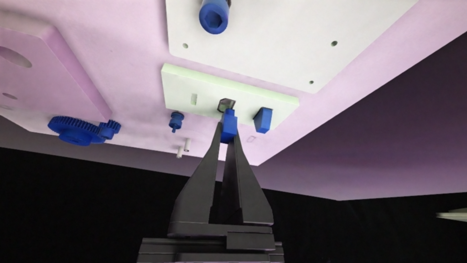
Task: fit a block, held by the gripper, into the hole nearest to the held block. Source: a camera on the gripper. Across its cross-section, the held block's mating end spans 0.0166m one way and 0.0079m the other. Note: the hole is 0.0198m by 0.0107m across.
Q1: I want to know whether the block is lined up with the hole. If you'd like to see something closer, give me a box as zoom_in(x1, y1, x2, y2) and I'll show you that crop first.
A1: zoom_in(190, 70, 290, 170)
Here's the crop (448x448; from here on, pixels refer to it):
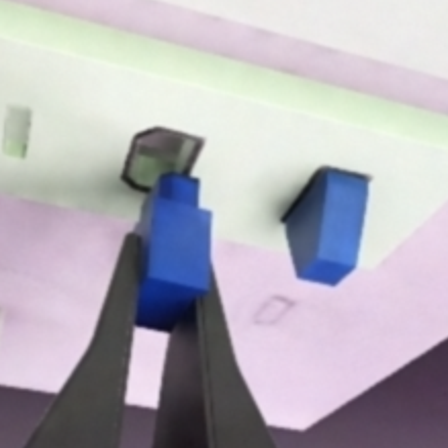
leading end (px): (168, 195)
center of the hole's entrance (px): (159, 163)
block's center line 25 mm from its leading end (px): (160, 300)
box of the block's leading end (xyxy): [142, 172, 198, 219]
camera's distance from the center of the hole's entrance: 15.4 cm
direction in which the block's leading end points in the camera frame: [0.04, -0.87, 0.49]
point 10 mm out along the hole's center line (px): (155, 204)
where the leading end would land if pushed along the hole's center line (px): (169, 179)

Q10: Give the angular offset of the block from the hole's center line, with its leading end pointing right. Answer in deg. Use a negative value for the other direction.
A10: -1.1

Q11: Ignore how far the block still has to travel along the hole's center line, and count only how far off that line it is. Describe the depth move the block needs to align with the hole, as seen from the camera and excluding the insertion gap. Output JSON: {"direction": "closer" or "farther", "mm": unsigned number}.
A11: {"direction": "closer", "mm": 5.0}

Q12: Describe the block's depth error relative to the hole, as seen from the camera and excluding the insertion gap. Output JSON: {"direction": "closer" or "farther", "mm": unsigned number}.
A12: {"direction": "farther", "mm": 5.0}

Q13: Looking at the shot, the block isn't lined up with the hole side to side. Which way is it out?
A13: Right

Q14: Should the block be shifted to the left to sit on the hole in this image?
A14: Yes

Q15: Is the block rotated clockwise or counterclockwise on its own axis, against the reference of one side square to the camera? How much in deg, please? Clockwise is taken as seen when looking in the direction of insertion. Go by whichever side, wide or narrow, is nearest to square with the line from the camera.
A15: clockwise, 17.3 degrees
